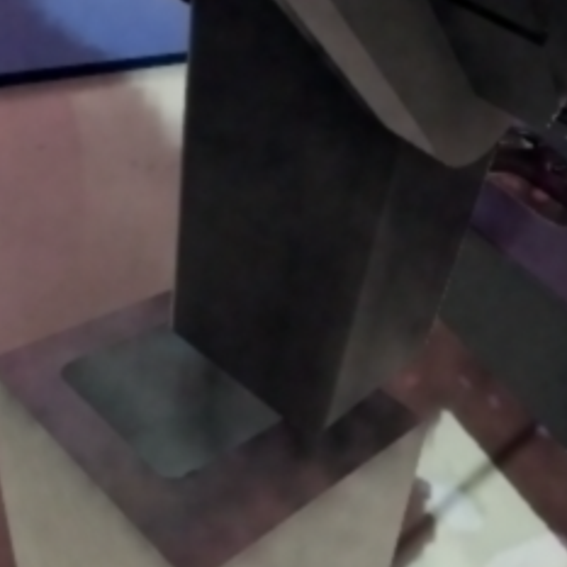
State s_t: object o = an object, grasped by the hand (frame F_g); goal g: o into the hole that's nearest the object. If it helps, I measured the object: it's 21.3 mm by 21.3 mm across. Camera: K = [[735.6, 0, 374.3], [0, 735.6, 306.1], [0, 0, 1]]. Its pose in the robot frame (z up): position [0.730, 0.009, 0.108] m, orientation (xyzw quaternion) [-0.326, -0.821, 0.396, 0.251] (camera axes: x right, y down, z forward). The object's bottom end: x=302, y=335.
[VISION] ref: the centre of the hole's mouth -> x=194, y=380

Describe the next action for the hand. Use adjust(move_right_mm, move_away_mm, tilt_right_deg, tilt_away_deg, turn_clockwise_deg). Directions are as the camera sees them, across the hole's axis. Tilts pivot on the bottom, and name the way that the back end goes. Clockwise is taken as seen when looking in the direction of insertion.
adjust(-11.7, 1.7, -3, 4, 5)

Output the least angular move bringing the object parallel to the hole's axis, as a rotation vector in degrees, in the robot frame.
[5, 0, 0]

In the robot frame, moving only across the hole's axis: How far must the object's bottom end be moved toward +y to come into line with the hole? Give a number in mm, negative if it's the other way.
-9.2

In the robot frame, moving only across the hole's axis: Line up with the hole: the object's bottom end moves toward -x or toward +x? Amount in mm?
7.4 mm +x

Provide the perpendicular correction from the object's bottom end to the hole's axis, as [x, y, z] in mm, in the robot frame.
[7.4, -9.2, 0.0]
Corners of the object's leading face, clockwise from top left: x=160, y=323, x=296, y=254, x=432, y=345, x=311, y=442
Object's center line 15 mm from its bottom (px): x=326, y=221
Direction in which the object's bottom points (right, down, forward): [-0.22, 0.76, 0.61]
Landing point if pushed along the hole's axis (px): x=295, y=395
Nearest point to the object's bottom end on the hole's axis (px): x=195, y=318
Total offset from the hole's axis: 11.8 mm
